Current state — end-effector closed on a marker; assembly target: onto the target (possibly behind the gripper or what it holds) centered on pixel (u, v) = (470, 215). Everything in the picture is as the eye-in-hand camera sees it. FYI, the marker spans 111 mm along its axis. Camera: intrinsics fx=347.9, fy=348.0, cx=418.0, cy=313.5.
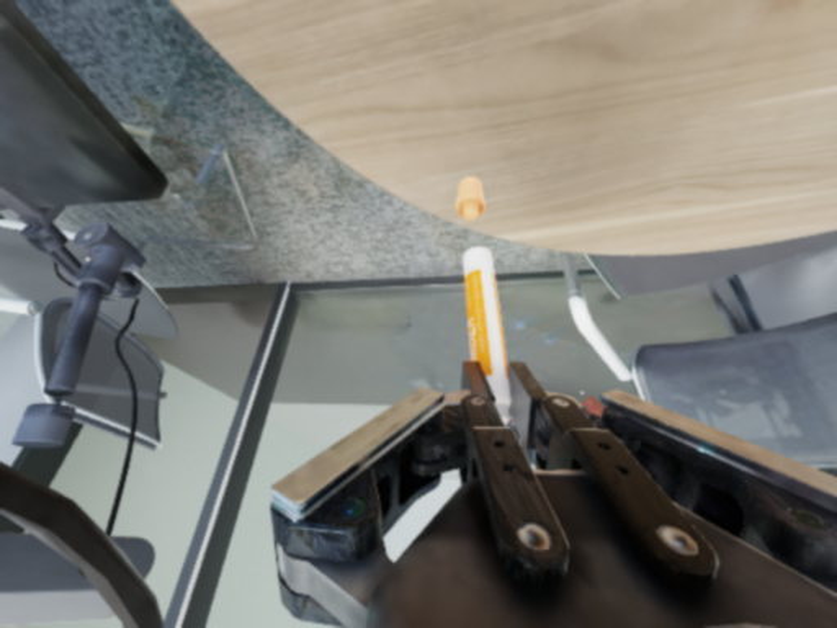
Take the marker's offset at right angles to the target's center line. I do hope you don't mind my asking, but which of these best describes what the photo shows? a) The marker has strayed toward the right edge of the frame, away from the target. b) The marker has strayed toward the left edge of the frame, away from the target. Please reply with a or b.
a
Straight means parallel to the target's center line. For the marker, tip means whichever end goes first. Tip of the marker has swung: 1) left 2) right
1
